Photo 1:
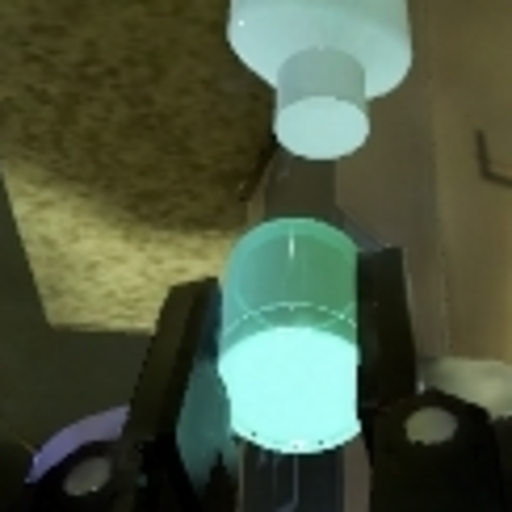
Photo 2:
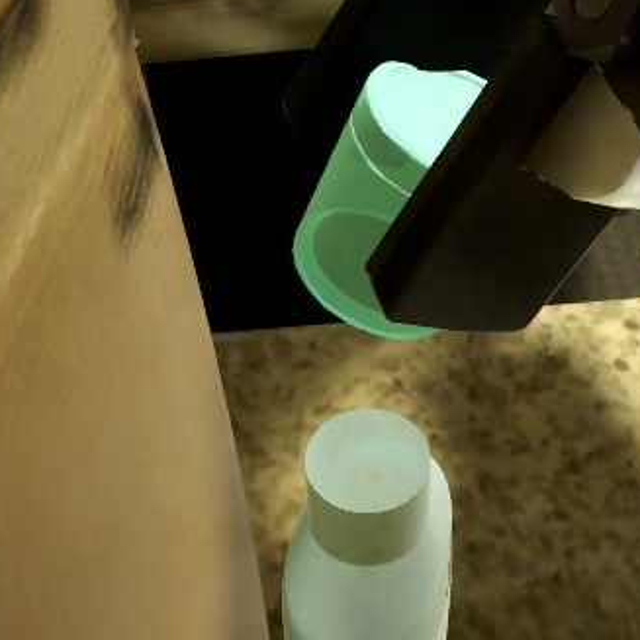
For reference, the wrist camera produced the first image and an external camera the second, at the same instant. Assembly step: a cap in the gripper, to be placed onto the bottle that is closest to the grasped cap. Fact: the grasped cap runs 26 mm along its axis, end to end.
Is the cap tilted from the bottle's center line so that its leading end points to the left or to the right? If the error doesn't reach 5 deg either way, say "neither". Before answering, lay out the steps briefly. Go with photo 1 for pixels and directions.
Leading end at (296, 275)
20 mm back along its center line: (295, 364)
If it were straight, that would be at (293, 395)
The difference has a component of 2.0 px to the right
At about 7.04 px/mm, that's 2.0 / 7.04 = 0.3 mm
Its rear end leans asin(0.3 / 20) = 1° that way, so its leading end points to the left
Final answer: neither

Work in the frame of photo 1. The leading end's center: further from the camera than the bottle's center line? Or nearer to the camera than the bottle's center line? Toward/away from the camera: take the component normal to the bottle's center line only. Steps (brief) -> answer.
Photo 1: leading end at (296, 275), bottle at (321, 129)
Photo 2: leading end at (377, 272), bottle at (368, 458)
Let g be the gap along the axis, d the offset away from photo 1's camera, and s the offset to the right in photo 1
s ≈ -4.1 mm
In photo 1 it looks 23.5 mm out along the axis: 0.75 g + 0.66 d + 0.01 s = 23.5
In photo 2 it looks 1.0 mm across the axis (right is positive): -0.99 d + 0.16 s = 1.0
Solving: g = 32.9 mm, d = -1.7 mm
Final answer: nearer

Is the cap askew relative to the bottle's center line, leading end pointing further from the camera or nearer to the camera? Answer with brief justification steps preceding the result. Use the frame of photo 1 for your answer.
If it were straight, the cap would be seen about 58° from end-on
It's seen about 37° from end-on
Its rear end leans 58 - 37 = 21° nearer to the camera, so its leading end points further from the camera
Final answer: further
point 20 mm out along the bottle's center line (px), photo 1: (321, 217)
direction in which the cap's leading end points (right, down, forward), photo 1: [0.05, -0.43, 0.90]
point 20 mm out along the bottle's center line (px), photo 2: (368, 365)
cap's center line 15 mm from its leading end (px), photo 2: (423, 185)
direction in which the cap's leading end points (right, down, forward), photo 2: [-0.39, 0.73, 0.56]
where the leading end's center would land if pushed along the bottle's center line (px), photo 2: (375, 433)
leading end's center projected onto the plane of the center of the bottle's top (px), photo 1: (299, 122)

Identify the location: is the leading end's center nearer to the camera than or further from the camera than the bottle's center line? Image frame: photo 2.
further
